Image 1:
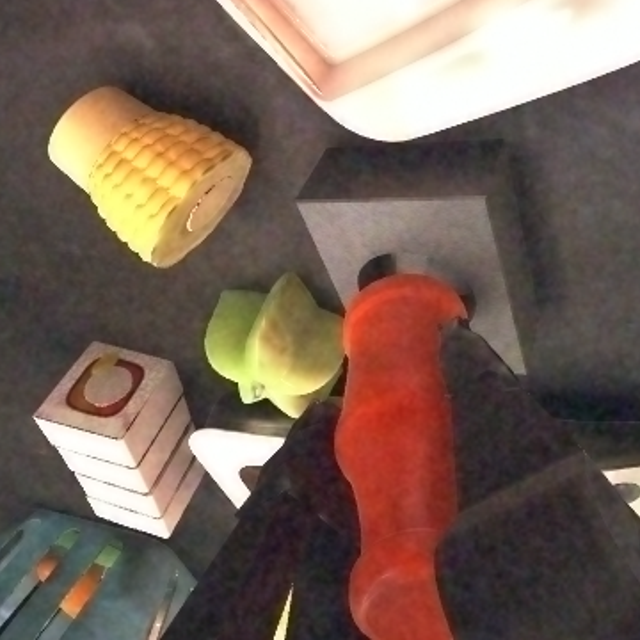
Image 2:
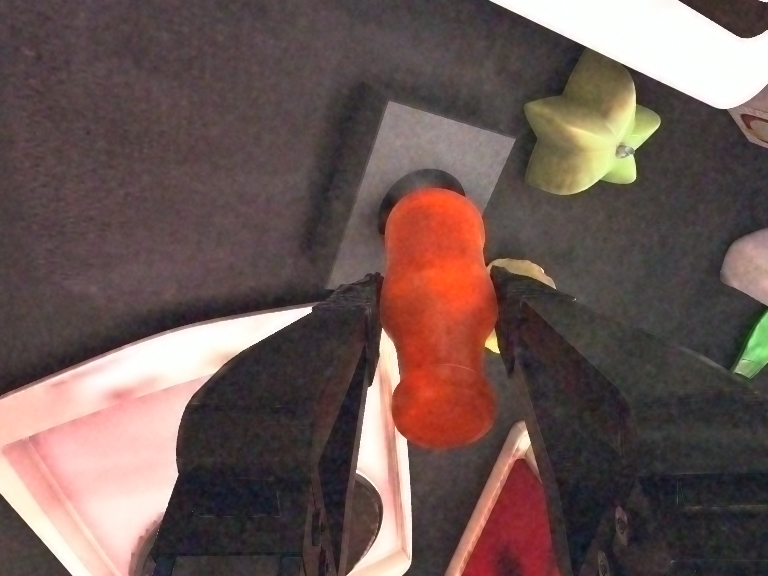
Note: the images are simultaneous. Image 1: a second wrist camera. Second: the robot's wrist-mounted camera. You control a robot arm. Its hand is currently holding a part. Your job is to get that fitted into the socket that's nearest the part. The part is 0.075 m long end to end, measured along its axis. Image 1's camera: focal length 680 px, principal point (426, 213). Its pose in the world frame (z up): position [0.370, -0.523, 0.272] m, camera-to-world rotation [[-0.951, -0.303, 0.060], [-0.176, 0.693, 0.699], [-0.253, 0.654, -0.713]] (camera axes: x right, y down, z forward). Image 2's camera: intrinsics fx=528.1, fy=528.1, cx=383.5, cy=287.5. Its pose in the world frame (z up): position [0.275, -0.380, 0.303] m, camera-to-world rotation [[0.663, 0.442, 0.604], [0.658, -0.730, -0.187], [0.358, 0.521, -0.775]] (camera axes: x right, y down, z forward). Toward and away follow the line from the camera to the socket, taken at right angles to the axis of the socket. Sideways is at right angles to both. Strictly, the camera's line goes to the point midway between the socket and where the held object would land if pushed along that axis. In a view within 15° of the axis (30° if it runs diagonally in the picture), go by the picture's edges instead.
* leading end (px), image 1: (405, 320)
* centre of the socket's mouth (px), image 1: (416, 295)
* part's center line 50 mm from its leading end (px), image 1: (412, 483)
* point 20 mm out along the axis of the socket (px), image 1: (393, 358)
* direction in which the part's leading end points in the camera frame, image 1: [-0.05, -0.45, 0.89]
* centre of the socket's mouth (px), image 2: (423, 214)
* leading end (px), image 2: (434, 228)
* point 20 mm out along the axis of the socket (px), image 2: (451, 242)
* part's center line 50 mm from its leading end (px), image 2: (440, 337)
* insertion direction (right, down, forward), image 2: [-0.36, -0.52, 0.77]
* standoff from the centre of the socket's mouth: 9.1 mm
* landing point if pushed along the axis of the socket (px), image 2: (422, 216)
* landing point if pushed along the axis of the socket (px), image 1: (415, 293)
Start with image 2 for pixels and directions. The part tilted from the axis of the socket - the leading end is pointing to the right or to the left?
right
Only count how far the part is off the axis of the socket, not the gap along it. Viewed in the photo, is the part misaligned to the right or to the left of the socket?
Left
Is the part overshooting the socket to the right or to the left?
left
